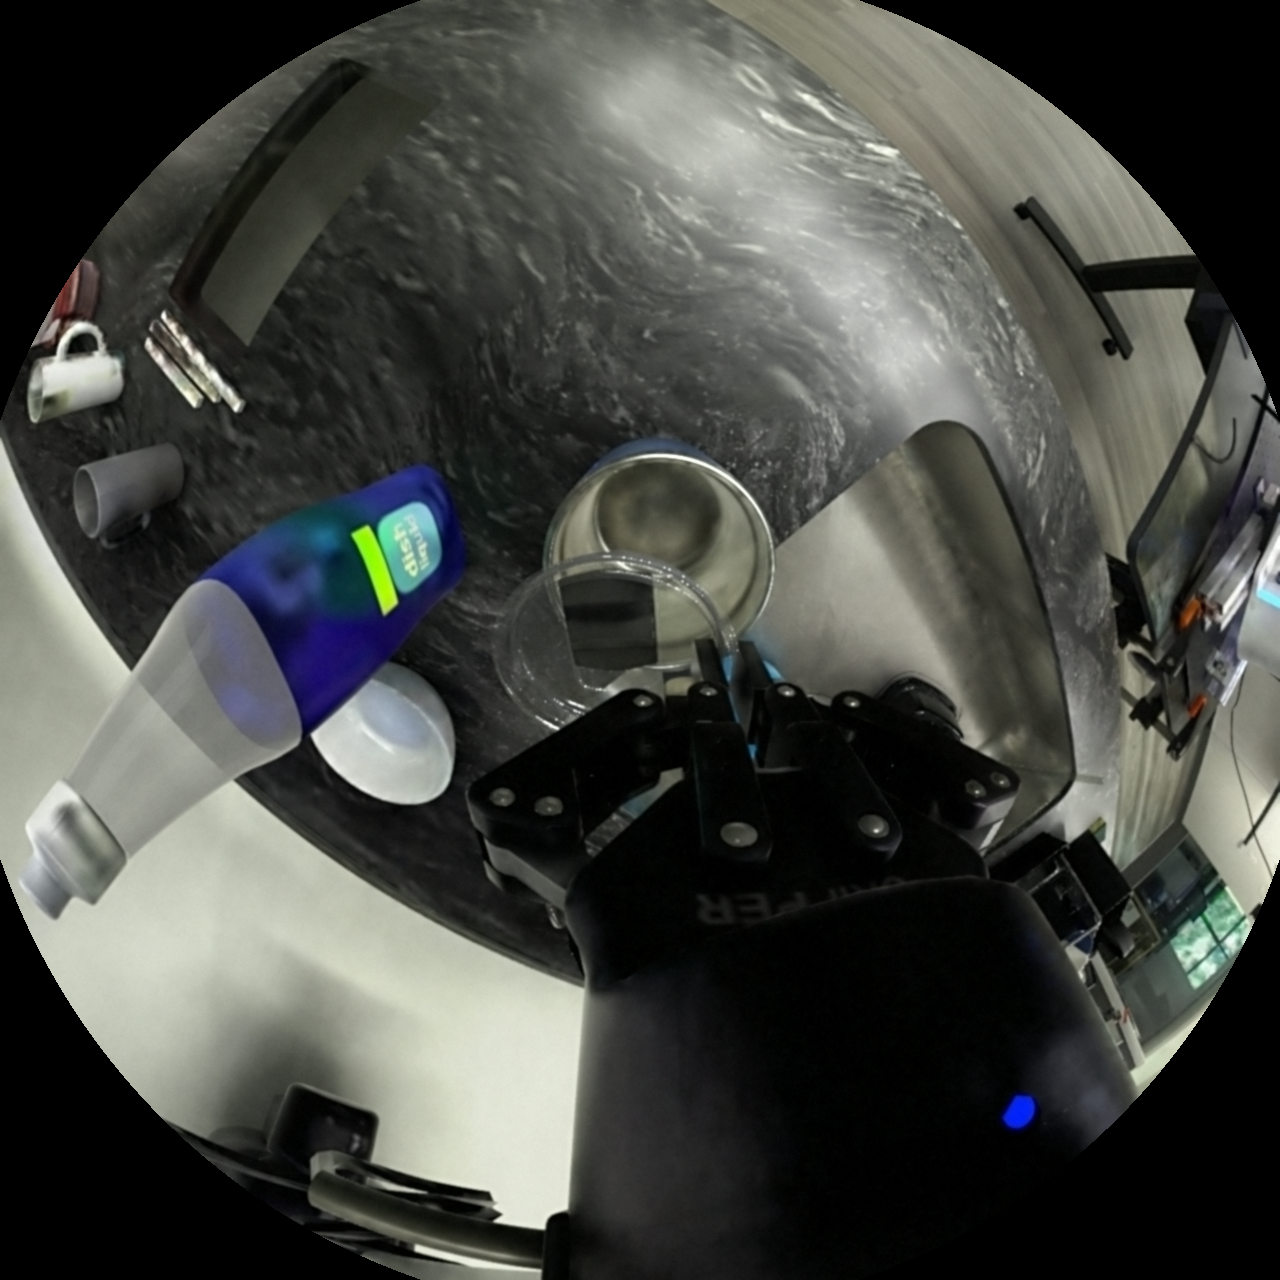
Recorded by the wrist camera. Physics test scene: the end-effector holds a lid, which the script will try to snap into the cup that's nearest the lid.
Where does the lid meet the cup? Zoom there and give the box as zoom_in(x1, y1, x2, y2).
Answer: zoom_in(380, 420, 850, 890)
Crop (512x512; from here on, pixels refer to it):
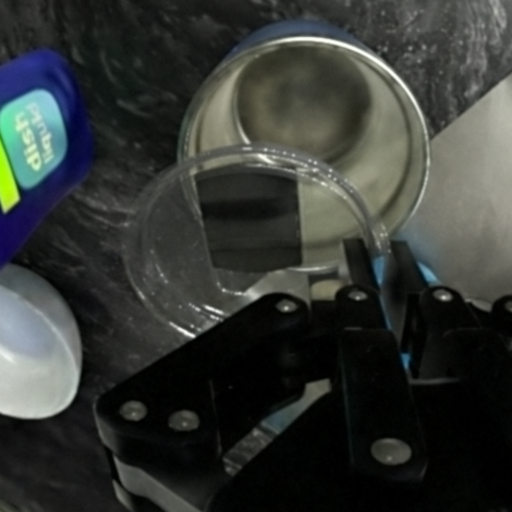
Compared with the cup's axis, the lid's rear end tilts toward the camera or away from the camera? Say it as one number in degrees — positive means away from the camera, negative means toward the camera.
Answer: +10.3
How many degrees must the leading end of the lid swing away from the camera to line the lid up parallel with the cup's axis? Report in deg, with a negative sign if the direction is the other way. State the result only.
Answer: +10.3
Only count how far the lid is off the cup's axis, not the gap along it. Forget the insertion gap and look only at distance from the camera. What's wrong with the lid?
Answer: Too far from the camera.
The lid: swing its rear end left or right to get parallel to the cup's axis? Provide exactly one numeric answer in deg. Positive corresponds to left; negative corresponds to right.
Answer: -0.4
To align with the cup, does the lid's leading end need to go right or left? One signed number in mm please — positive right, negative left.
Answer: +15.7
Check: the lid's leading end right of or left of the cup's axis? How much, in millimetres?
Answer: Left, 15.7 mm
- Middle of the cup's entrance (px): (305,165)
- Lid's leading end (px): (257,241)
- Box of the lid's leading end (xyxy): [146, 141, 370, 318]
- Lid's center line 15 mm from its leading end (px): (254,270)
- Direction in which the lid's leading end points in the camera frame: [0.03, -0.62, 0.79]
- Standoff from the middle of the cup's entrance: 7.5 mm
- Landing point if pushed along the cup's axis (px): (258,232)
